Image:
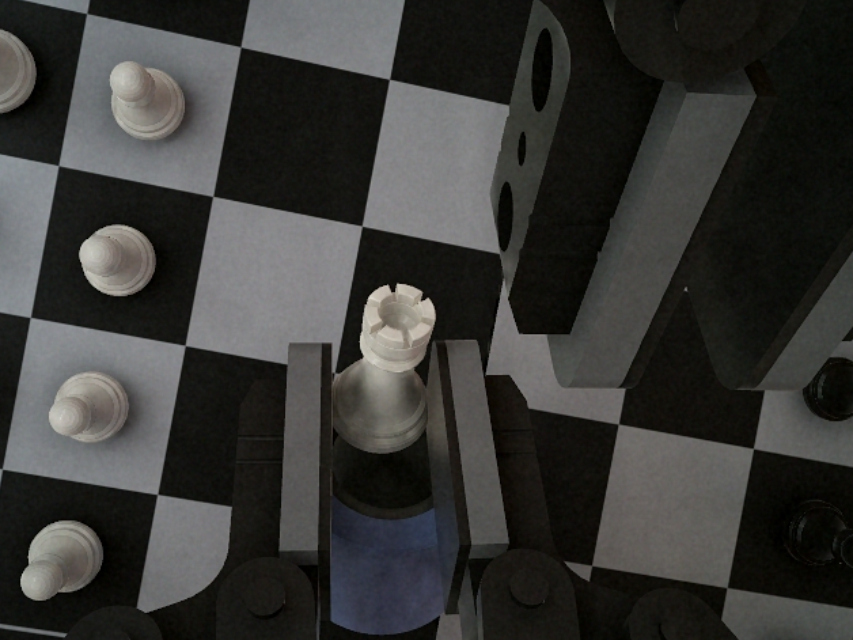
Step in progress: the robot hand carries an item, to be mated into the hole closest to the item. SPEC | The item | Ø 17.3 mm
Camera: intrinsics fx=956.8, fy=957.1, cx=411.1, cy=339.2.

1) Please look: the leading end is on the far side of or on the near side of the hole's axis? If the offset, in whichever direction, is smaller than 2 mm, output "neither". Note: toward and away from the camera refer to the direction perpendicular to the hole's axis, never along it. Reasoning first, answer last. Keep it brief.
Leading end at (378, 410), hole at (389, 458)
Gap along the axis ≈ 4.4 mm
Pushed straight in, it lands at (377, 425)
Its miss has a component of 32.1 px to the far side
Scale that way ≈ 4.81 px/mm
Offset = 32.1 / 4.81 = 6.7 mm
Answer: Far side
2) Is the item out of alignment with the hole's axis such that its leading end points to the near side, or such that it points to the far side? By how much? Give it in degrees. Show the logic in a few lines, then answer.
If it were straight, the item would be seen about 37° from end-on
It's seen about 31° from end-on
Its rear end leans 37 - 31 = 6° to the near side, so its leading end points to the far side
Answer: 6° to the far side
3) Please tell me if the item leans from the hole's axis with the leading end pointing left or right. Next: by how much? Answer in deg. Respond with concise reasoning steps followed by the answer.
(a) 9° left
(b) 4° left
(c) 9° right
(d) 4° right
Leading end at (378, 410)
20 mm back along its center line: (392, 344)
If it were straight, that would be at (384, 332)
The difference has a component of 9.7 px right
At about 6.49 px/mm, that's 9.7 / 6.49 = 1.5 mm
Its rear end leans asin(1.5 / 20) = 4° that way, so its leading end points left
Answer: b
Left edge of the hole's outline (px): (331, 453)
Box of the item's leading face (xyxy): [327, 367, 428, 455]
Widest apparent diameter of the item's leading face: 101 px
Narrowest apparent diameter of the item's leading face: 87 px
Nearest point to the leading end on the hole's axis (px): (391, 443)
